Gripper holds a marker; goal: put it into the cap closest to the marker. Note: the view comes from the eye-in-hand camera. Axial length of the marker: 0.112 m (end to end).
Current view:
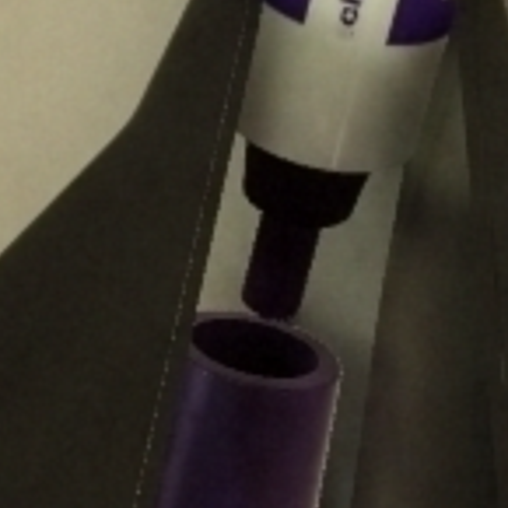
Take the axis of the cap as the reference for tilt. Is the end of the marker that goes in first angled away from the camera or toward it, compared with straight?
away
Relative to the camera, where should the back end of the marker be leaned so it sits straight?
Away from the camera
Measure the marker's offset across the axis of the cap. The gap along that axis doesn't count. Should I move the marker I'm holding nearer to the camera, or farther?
I should move it farther.
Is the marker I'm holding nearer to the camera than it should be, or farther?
It's nearer than it should be.
